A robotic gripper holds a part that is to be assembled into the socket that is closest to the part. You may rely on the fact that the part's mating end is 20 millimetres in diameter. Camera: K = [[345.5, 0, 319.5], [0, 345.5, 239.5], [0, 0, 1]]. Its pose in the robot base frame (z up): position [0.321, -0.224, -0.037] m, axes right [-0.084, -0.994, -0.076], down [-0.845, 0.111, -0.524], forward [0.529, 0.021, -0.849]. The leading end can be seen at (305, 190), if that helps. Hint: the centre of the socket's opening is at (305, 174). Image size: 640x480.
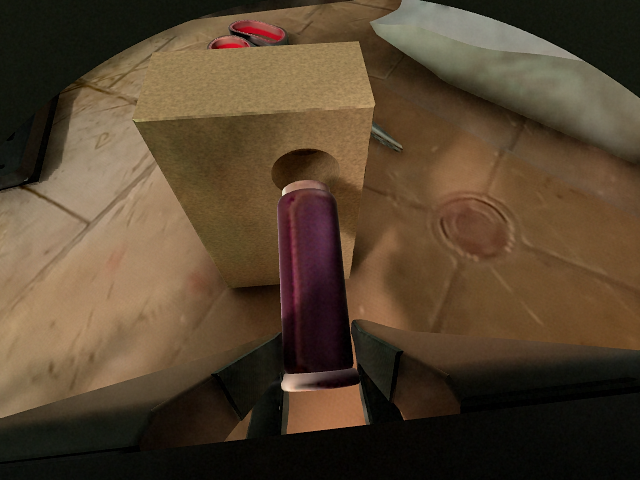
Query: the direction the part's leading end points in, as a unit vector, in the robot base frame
[0.97, -0.02, 0.24]
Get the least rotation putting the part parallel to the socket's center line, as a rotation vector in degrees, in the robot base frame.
[0, 14, 1]
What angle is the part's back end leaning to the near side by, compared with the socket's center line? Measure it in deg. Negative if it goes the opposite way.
-14
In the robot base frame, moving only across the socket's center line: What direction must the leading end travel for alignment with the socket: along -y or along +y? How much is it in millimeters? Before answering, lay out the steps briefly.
Move right ≈ 0.5 mm, along [0.00, -1.00, -0.06]
Move to the far side ≈ 0.4 mm, along [0.00, 0.06, -1.00]
y: 0.5 × -1.0 + 0.4 × 0.06 = -0.5 mm
So: -y, 0.5 mm
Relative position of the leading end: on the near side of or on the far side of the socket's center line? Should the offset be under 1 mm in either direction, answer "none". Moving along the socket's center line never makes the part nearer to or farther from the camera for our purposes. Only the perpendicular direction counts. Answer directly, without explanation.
none
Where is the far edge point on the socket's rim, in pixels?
(307, 196)
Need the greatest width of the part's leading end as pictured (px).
48 px
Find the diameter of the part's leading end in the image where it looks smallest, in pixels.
21 px
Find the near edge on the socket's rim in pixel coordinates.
(303, 148)
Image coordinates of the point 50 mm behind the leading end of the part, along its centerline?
(317, 344)
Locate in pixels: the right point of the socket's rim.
(340, 171)
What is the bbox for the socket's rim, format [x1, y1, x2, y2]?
[271, 148, 340, 196]
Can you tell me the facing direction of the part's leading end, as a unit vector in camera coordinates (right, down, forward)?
[-0.08, -0.95, 0.31]
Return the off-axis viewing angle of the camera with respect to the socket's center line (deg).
47°
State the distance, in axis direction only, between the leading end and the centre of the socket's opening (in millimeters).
7.7 mm
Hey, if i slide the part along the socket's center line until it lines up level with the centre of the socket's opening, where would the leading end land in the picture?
(304, 173)
